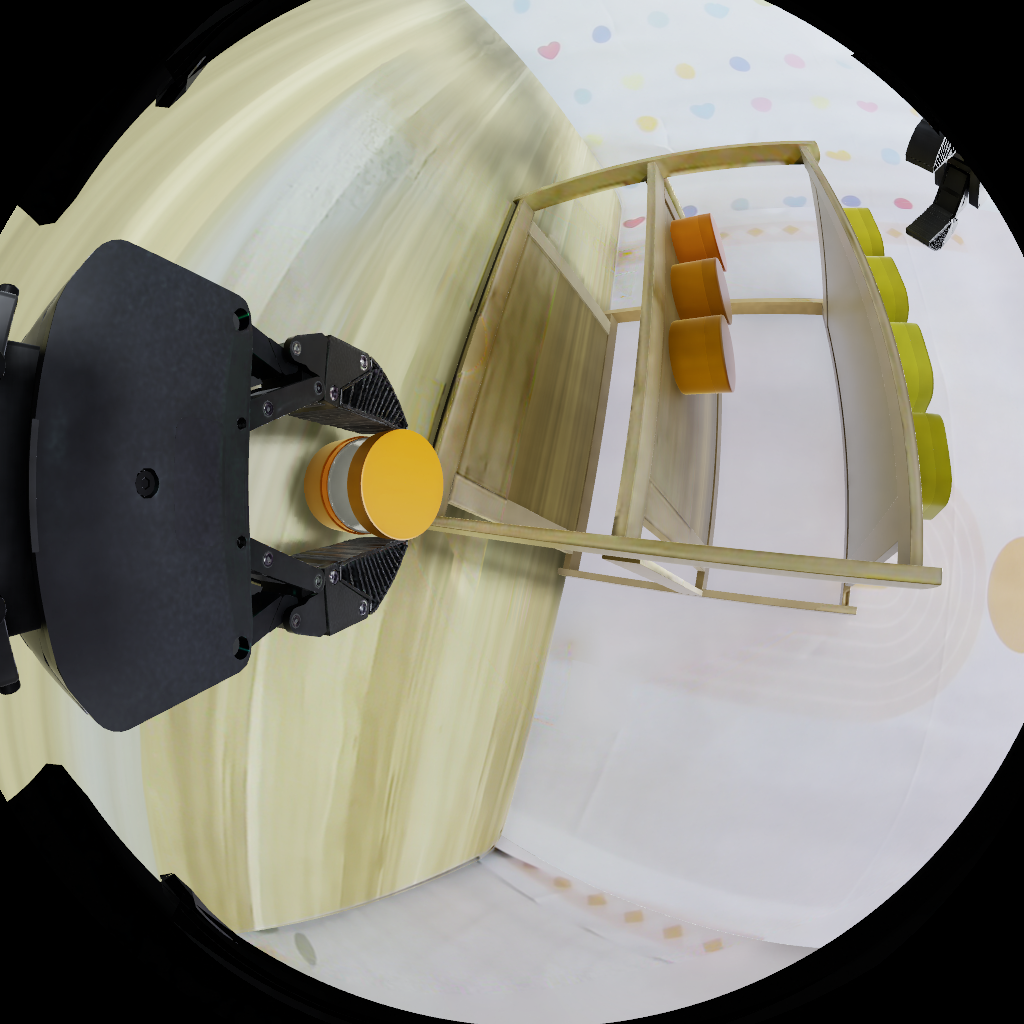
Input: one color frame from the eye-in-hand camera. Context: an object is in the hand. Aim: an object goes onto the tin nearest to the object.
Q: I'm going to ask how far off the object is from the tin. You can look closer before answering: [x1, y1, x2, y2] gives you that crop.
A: [290, 380, 460, 550]
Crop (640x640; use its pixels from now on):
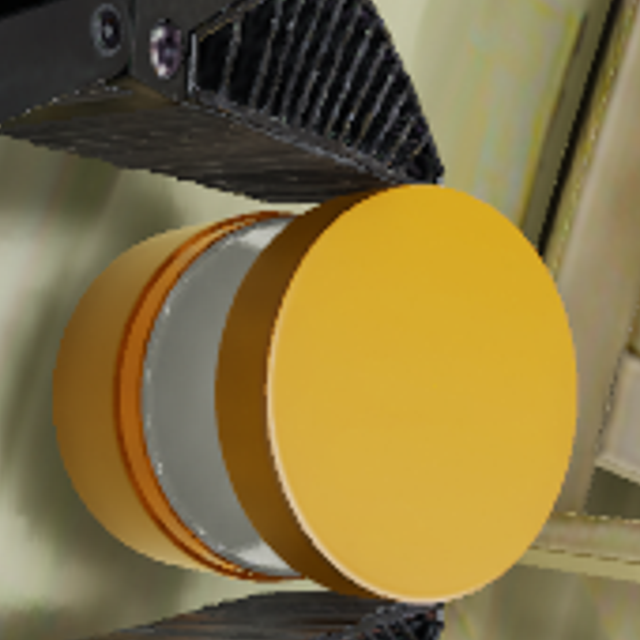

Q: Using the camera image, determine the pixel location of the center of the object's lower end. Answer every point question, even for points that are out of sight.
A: [381, 394]

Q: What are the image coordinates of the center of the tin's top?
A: [301, 396]

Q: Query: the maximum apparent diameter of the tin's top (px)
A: 367

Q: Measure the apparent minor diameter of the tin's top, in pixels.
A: 307

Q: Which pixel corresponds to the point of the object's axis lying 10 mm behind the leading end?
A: [432, 393]

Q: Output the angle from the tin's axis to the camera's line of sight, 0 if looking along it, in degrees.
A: 30.9

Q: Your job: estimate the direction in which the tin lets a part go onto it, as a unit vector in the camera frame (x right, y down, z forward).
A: [-0.78, -0.05, 0.63]

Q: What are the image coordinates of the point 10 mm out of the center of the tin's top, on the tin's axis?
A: [340, 396]

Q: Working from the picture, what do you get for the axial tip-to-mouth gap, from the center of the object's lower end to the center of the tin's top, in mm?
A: 17

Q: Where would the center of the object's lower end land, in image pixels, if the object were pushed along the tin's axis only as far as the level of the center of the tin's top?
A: [314, 394]

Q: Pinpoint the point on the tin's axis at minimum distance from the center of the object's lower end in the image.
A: [367, 396]

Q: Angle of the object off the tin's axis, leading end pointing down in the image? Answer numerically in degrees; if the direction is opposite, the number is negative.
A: 0.6

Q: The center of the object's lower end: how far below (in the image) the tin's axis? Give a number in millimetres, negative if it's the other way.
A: 0

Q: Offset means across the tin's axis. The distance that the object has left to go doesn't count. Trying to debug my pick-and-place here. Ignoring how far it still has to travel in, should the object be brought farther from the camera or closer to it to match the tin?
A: Closer

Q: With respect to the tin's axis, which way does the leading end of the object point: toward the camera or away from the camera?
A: toward

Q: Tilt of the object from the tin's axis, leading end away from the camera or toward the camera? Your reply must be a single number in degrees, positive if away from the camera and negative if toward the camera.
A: -5.6
